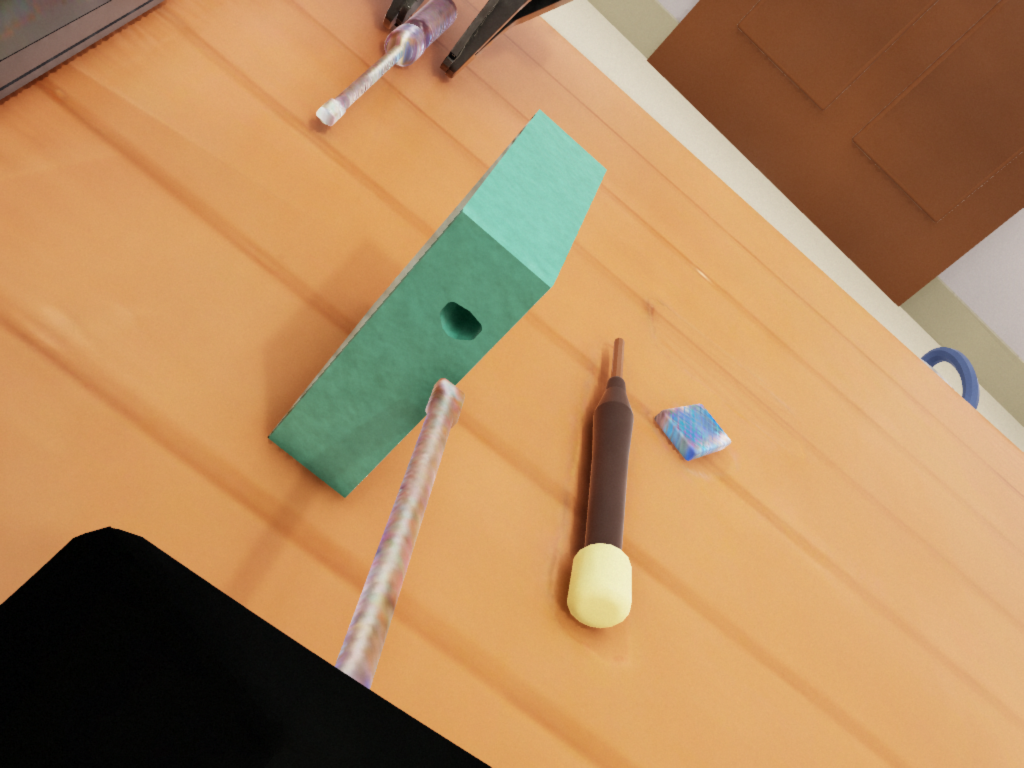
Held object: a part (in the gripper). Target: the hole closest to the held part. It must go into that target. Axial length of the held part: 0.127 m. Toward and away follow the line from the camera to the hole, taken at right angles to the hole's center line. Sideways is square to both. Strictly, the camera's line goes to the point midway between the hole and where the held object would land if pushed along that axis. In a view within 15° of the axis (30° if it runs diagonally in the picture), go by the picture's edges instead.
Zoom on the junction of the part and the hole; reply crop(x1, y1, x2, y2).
crop(290, 290, 560, 560)
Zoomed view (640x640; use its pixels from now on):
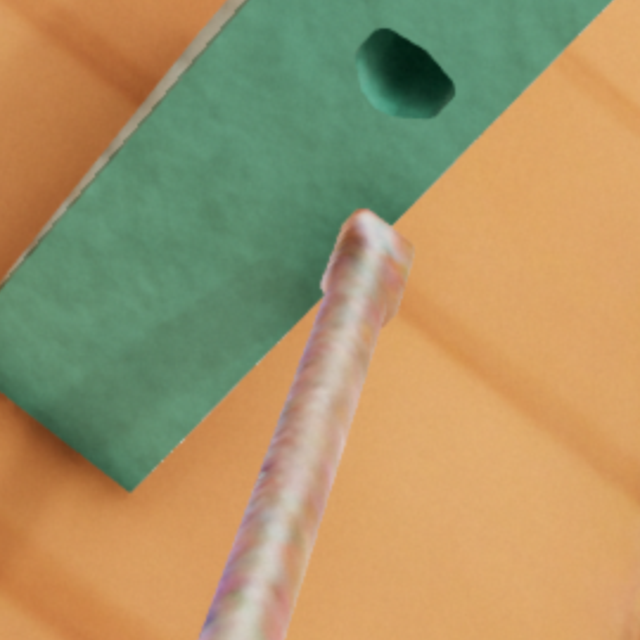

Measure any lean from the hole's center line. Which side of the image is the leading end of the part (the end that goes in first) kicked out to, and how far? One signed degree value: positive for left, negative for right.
4°

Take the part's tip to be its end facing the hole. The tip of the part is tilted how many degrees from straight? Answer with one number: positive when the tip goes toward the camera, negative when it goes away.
-8°

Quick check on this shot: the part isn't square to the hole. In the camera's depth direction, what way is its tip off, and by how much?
Away from the camera, 8°

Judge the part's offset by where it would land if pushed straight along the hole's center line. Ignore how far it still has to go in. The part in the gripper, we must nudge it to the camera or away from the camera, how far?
To the camera, 9 mm.

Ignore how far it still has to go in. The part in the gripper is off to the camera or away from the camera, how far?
Away from the camera, 9 mm.
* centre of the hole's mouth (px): (400, 79)
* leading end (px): (380, 236)
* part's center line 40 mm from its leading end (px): (273, 553)
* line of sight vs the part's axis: 27°
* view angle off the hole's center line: 31°
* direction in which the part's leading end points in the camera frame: [0.09, -0.42, 0.90]
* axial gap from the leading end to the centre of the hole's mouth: 4 mm
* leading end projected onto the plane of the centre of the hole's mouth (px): (394, 210)
